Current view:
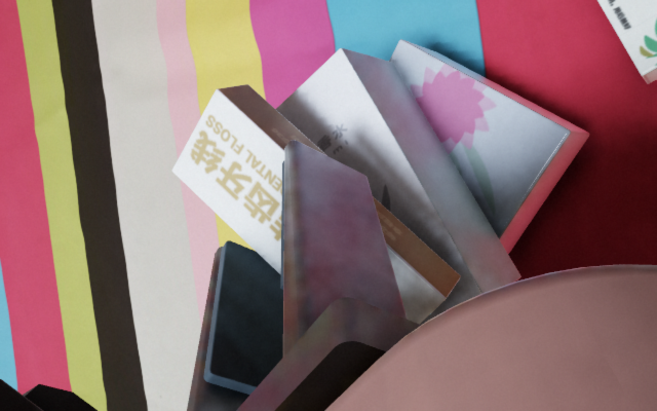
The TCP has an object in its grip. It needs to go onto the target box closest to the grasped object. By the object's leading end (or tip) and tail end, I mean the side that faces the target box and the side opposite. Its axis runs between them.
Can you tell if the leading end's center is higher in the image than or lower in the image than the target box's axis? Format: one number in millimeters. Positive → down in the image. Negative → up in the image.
1.5
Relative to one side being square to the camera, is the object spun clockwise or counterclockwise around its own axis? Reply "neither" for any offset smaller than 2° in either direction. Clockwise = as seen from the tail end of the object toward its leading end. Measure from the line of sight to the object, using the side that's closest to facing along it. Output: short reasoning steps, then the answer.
Across its leading end, its midline runs from (224, 123) to (426, 310)
Square to the camera, that would run from (246, 96) to (397, 330)
So it's rolled about 17° counterclockwise
Final answer: counterclockwise
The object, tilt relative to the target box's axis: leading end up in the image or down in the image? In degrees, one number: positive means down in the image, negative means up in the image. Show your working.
Leading end at (321, 213)
10 mm back along its center line: (304, 224)
If it were straight, that would be at (300, 216)
The difference has a component of 8.1 px down in the image
At about 3.72 px/mm, that's 8.1 / 3.72 = 2.2 mm
Its tail end leans asin(2.2 / 10) = 13° that way, so its leading end points up in the image
Final answer: -13
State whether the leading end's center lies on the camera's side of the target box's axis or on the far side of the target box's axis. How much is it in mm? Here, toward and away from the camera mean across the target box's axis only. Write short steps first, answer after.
Leading end at (321, 213), target box at (356, 202)
Gap along the axis ≈ 11.5 mm
Pushed straight on, it lands at (343, 209)
Its miss has a component of 13.9 px away from the camera
Scale that way ≈ 2.82 px/mm
Offset = 13.9 / 2.82 = 4.9 mm
Final answer: far side, 4.9 mm
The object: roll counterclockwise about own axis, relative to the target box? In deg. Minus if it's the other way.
14
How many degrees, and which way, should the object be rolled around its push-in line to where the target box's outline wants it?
14° clockwise.
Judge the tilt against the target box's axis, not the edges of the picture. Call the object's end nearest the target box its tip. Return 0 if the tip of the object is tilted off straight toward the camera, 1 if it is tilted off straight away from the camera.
1
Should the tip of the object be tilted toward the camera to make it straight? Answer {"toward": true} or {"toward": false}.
{"toward": true}
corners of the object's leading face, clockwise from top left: (247, 82), (462, 275), (394, 341), (203, 160)
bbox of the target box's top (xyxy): [253, 44, 489, 358]
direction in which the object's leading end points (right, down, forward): [0.44, -0.28, 0.85]
